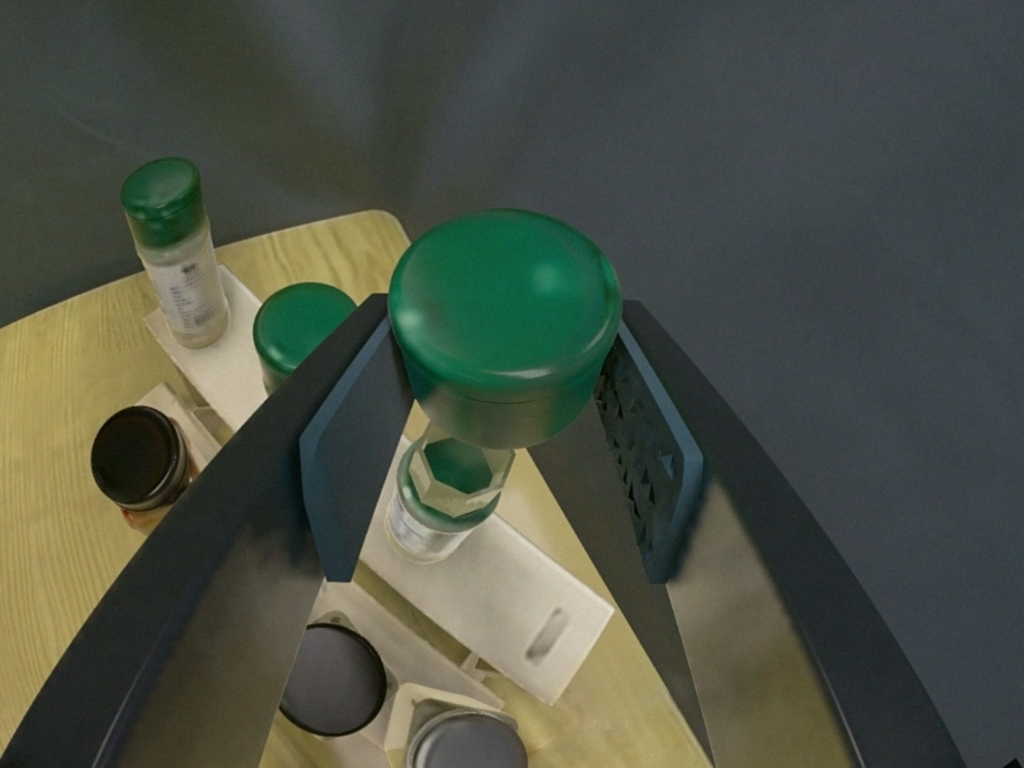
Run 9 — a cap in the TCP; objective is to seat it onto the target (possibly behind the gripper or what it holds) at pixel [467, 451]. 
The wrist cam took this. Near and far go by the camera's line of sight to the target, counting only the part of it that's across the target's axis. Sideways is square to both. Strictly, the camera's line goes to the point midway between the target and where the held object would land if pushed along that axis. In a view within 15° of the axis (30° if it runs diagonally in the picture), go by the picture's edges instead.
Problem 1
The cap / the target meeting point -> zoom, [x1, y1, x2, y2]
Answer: [270, 130, 730, 590]
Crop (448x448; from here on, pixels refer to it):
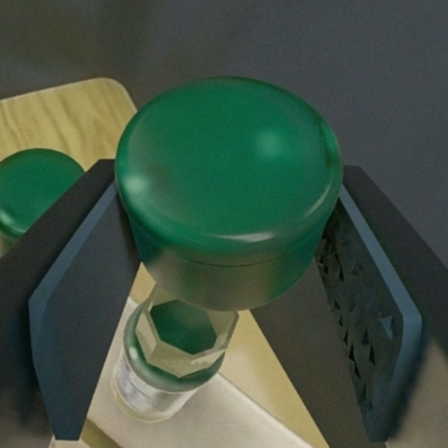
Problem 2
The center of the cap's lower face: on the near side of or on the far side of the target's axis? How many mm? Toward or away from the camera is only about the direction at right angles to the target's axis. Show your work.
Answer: Lower end at (226, 227), target at (192, 312)
Gap along the axis ≈ 54.6 mm
Pushed straight on, it lands at (174, 327)
Its miss has a component of 21.4 px to the near side
Scale that way ≈ 3.15 px/mm
Offset = 21.4 / 3.15 = 6.8 mm
Answer: near side, 6.8 mm
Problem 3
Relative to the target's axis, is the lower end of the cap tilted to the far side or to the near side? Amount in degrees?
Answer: far side, 7°
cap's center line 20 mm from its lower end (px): (229, 159)
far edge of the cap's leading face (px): (260, 163)
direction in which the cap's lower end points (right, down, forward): [-0.03, 0.49, 0.87]
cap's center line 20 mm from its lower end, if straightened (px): (262, 161)
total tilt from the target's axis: 15°
